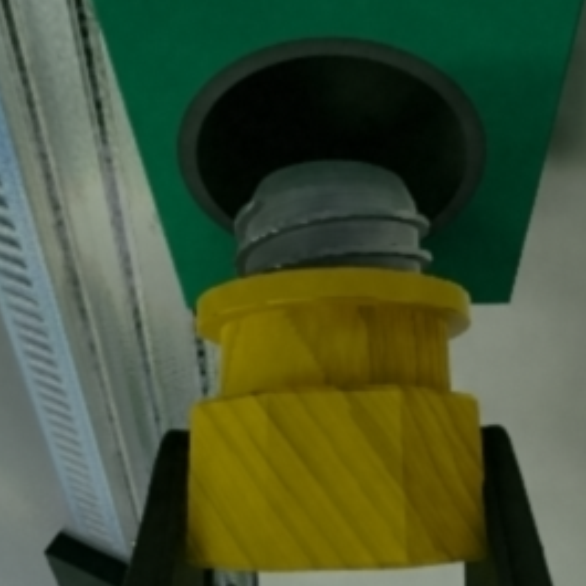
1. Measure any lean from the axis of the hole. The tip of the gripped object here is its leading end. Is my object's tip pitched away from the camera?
No.
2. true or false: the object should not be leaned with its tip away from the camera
false
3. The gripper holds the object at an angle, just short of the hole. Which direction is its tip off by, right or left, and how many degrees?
Left, 2 degrees
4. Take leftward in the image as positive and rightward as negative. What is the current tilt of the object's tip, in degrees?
2°
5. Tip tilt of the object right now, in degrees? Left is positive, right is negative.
+2°
